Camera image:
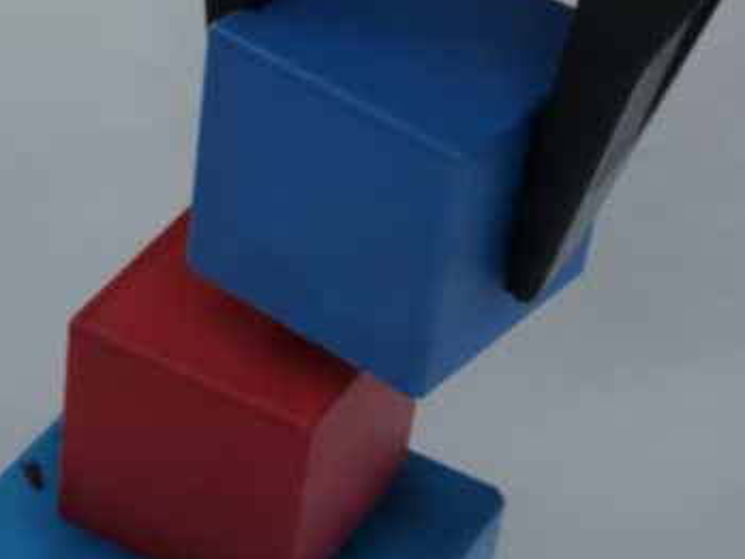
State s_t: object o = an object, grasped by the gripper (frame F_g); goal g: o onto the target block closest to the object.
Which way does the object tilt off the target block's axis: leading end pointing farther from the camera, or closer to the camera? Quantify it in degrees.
0 degrees
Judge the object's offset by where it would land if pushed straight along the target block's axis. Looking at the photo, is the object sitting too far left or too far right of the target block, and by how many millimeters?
Too far right, 12.6 mm
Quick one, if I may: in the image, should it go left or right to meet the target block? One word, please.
left
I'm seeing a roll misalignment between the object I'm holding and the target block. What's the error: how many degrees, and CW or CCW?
10° CW
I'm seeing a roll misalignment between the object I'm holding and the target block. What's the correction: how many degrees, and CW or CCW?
10° CCW
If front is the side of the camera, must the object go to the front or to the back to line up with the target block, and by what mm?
To the back, 3.9 mm.
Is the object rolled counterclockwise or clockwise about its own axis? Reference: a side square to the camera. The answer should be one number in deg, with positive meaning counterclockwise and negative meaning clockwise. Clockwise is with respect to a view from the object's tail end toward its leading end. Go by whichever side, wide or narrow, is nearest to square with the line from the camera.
-31
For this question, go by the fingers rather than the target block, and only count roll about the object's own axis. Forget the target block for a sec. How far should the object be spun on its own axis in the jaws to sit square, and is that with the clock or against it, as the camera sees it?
11 degrees against the clock
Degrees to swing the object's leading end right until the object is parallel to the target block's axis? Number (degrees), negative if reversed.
0
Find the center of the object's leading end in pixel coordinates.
[386, 271]
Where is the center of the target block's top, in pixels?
[259, 295]
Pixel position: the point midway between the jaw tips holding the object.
[384, 209]
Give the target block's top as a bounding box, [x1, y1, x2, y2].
[64, 177, 444, 428]
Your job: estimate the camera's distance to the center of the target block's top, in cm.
24.0 cm
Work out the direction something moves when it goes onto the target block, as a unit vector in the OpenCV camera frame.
[-0.10, 0.78, 0.62]
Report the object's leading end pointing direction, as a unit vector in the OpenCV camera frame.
[-0.10, 0.78, 0.62]
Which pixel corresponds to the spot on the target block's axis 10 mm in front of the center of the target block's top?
[267, 218]
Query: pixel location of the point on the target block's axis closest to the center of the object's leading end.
[266, 232]
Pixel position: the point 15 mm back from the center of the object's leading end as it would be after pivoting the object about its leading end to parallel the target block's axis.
[404, 150]
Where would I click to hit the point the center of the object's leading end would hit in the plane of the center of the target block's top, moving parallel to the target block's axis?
[376, 334]
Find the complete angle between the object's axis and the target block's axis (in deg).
1
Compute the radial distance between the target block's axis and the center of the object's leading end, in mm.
13.2
